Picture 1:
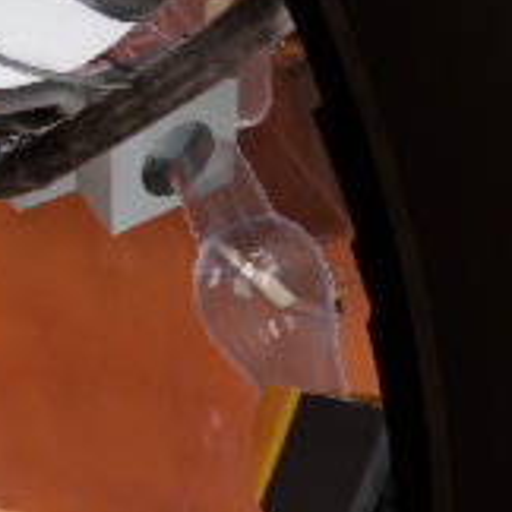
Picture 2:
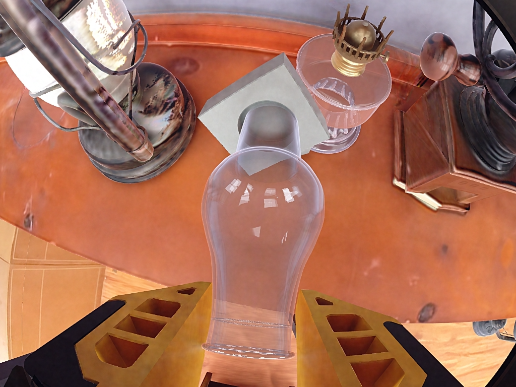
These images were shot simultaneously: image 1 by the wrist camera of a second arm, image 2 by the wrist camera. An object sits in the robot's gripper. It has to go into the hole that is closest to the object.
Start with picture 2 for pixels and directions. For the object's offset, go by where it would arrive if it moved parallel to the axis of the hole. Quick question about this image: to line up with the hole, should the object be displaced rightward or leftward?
It should be displaced leftward.
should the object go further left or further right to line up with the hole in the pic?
further left
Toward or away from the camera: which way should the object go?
Away from the camera
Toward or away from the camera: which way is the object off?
Toward the camera
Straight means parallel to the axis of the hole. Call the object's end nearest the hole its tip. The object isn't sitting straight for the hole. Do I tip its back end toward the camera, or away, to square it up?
Toward
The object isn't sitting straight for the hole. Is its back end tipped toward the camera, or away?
Away
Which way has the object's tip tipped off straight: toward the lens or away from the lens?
Toward the lens, by 14°.
